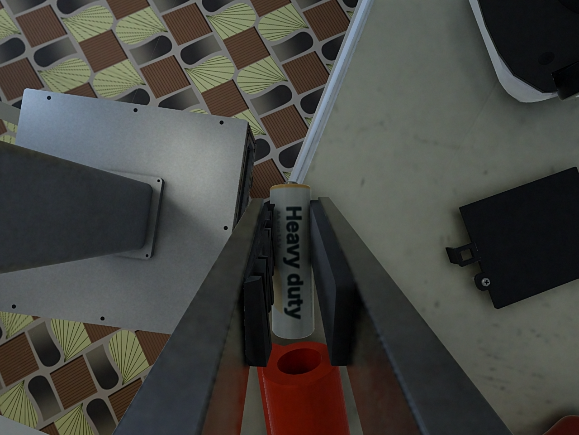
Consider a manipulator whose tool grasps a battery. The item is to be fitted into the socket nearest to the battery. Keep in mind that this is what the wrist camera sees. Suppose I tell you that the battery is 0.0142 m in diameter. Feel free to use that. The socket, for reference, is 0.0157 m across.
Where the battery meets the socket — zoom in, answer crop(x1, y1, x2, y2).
crop(170, 140, 460, 430)
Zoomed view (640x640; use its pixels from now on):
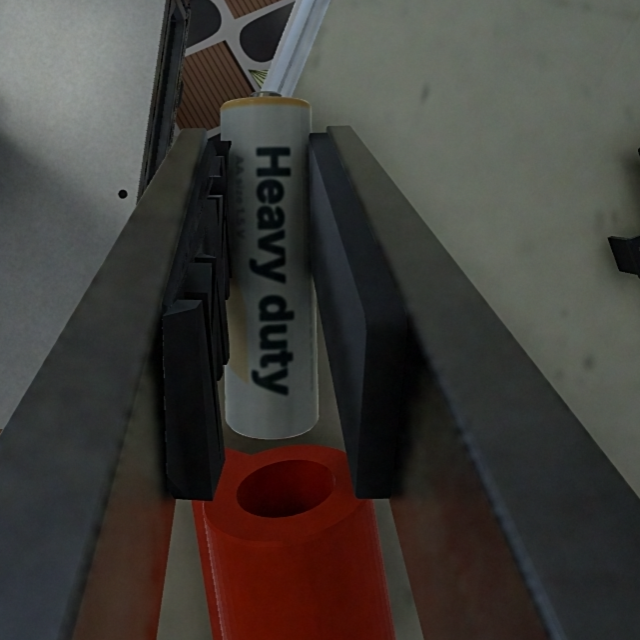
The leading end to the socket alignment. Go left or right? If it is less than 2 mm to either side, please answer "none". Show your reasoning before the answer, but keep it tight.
Leading end at (272, 422), socket at (285, 486)
Gap along the axis ≈ 11.3 mm
Pushed straight in, it lands at (283, 496)
Its miss has a component of 3.2 px left
Scale that way ≈ 6.48 px/mm
Offset = 3.2 / 6.48 = 0.5 mm
=> none
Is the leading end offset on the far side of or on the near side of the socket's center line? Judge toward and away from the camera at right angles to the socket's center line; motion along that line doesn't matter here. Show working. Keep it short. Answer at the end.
Leading end at (272, 422), socket at (285, 486)
Gap along the axis ≈ 11.3 mm
Pushed straight in, it lands at (283, 496)
Its miss has a component of 9.6 px to the near side
Scale that way ≈ 3.61 px/mm
Offset = 9.6 / 3.61 = 2.7 mm
=> Near side
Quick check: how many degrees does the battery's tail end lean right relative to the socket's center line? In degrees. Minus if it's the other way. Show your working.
Leading end at (272, 422)
50 mm back along its center line: (265, 96)
If it were straight, that would be at (220, 99)
The difference has a component of 44.9 px right
At about 6.41 px/mm, that's 44.9 / 6.41 = 7.0 mm
Its tail end leans asin(7.0 / 50) = 8° that way, so its leading end points left
=> 8
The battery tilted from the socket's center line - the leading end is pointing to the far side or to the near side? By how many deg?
Near side, 1 deg
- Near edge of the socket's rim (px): (290, 516)
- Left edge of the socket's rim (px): (235, 495)
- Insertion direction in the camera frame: [0.16, 0.99, -0.02]
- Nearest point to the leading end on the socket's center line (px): (274, 414)
